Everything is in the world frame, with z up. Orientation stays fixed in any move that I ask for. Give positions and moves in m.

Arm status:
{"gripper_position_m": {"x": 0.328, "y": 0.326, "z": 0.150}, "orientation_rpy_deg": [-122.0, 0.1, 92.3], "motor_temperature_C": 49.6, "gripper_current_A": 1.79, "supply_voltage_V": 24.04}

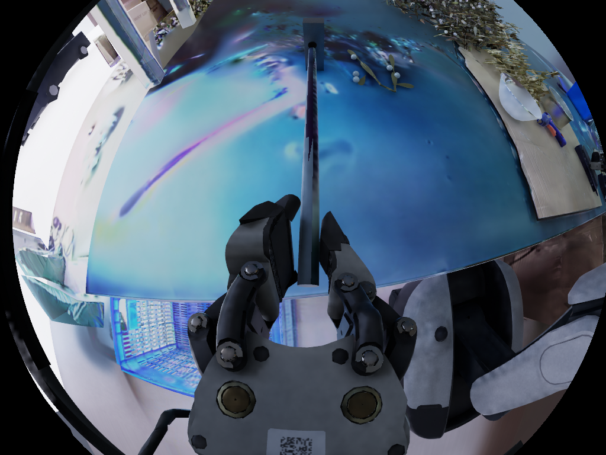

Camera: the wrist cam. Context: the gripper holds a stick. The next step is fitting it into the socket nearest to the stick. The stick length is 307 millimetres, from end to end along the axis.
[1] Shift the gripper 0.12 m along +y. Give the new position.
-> {"x": 0.328, "y": 0.446, "z": 0.150}
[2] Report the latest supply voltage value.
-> 24.04 V
